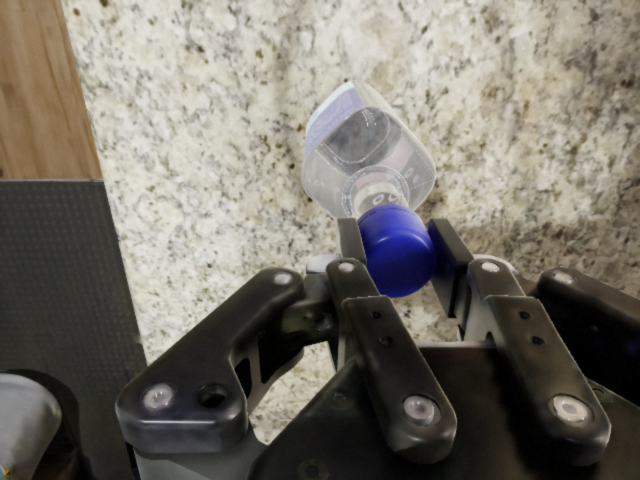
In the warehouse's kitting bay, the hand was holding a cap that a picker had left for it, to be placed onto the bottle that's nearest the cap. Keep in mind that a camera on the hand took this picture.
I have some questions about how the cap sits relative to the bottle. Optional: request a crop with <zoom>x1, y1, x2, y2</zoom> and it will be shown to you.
<zoom>300, 150, 460, 310</zoom>
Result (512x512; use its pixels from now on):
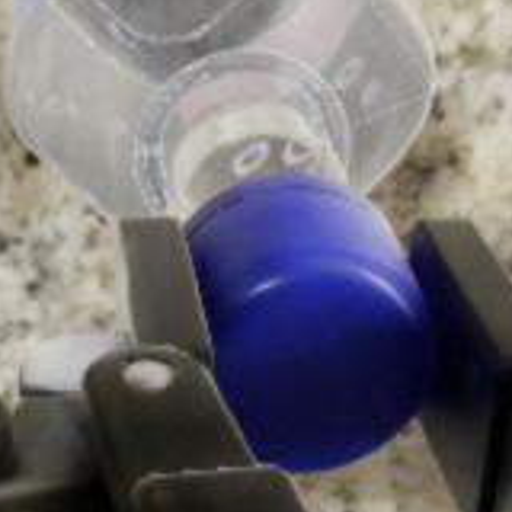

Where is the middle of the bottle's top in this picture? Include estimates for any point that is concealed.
(259, 209)

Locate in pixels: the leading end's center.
(280, 282)

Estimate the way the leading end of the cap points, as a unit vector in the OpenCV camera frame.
[-0.01, -0.49, 0.87]

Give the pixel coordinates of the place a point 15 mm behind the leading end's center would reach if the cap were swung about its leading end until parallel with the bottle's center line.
(298, 340)

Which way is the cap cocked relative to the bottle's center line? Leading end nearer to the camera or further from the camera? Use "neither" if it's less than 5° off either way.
neither

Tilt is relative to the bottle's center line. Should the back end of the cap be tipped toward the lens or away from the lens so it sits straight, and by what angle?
Toward the lens, 3°

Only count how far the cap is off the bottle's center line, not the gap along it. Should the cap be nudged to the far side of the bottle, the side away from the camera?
No
